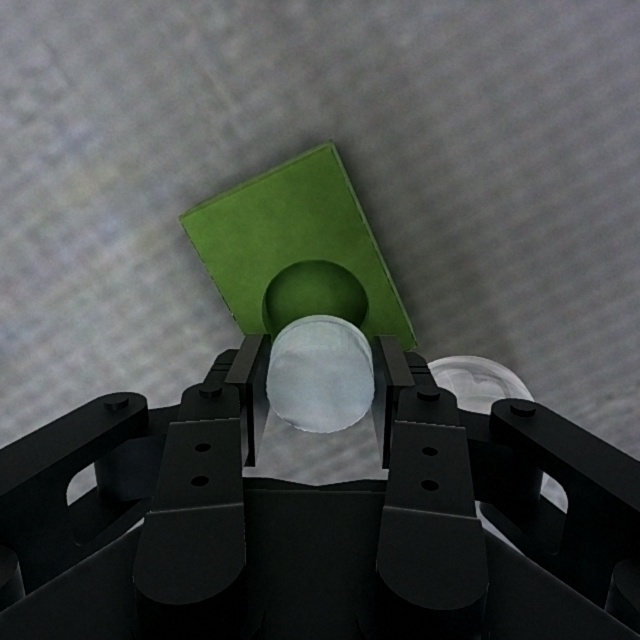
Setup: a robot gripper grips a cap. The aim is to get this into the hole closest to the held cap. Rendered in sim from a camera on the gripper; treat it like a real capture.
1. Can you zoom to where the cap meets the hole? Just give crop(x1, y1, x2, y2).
crop(230, 230, 460, 460)
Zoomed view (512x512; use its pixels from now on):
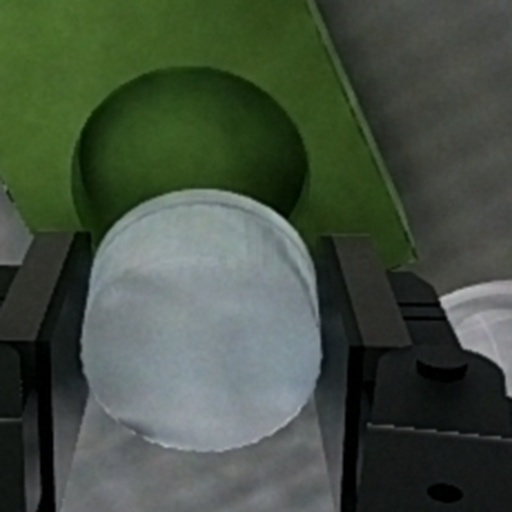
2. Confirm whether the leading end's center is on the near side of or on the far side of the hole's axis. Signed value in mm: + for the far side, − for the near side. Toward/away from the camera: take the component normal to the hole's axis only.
6.7
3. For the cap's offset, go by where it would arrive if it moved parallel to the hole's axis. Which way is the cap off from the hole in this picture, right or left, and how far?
Right, 3.3 mm
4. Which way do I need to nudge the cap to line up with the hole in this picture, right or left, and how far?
Left, 3.3 mm
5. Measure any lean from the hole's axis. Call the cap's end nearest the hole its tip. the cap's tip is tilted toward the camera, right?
yes
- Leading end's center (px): [202, 289]
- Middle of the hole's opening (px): [189, 183]
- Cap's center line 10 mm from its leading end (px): [200, 332]
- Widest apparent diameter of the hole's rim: 240 px
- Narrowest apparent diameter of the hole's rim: 225 px
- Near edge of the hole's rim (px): [200, 66]
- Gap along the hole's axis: 21.0 mm
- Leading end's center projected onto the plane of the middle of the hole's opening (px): [207, 227]
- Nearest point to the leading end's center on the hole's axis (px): [182, 242]
